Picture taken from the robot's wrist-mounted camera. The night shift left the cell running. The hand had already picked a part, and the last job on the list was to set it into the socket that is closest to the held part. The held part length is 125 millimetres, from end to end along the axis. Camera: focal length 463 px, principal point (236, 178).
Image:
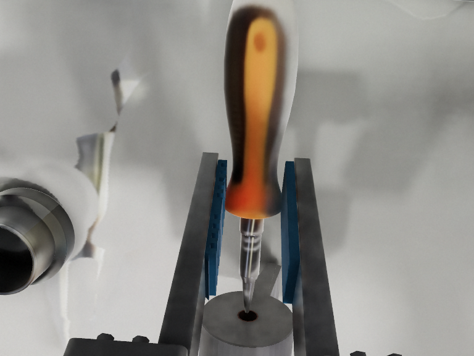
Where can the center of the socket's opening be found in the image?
(247, 315)

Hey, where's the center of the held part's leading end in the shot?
(246, 311)

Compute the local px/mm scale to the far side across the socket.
1.4

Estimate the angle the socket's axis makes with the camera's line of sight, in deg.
56

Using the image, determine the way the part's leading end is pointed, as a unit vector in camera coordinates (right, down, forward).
[-0.04, 0.96, 0.28]

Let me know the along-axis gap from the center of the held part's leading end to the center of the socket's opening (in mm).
1

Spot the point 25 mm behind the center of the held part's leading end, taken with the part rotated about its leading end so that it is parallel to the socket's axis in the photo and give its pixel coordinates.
(251, 256)

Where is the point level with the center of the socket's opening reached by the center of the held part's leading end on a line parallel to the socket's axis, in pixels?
(246, 313)

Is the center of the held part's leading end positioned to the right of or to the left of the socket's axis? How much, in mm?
0 mm

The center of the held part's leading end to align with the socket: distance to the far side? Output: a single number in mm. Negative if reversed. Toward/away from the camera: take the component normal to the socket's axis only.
-2

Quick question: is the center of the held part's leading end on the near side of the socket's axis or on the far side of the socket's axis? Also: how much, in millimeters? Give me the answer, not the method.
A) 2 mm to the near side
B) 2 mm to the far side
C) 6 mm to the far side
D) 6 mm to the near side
B

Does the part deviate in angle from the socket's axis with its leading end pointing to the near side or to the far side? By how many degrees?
1° to the near side

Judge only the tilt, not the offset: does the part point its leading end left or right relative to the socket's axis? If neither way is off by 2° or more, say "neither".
neither
